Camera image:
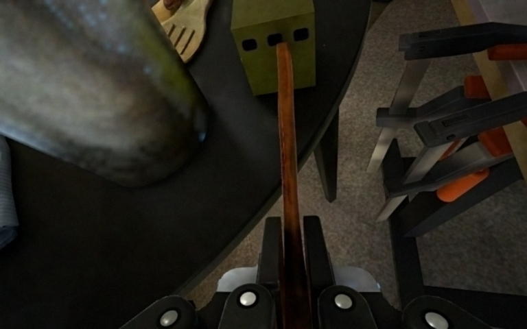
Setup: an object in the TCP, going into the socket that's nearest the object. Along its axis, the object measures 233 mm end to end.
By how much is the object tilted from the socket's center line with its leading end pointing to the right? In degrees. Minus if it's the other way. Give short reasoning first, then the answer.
Leading end at [282, 45]
50 mm back along its center line: [285, 98]
If it were straight, that would be at [286, 97]
The difference has a component of 0.9 px to the left
At about 1.62 px/mm, that's 0.9 / 1.62 = 0.6 mm
Its rear end leans asin(0.6 / 50) = 1° that way, so its leading end points to the right
Answer: 1
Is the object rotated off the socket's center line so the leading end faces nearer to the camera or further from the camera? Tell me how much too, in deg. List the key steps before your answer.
If it were straight, the object would be seen about 35° from end-on
It's seen about 36° from end-on
Its rear end leans 36 - 35 = 1° further from the camera, so its leading end points nearer to the camera
Answer: nearer, 1°
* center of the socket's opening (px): [274, 39]
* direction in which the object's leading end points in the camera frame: [0.00, -0.89, 0.46]
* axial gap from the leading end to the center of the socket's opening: 8.9 mm
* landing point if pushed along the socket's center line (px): [282, 37]
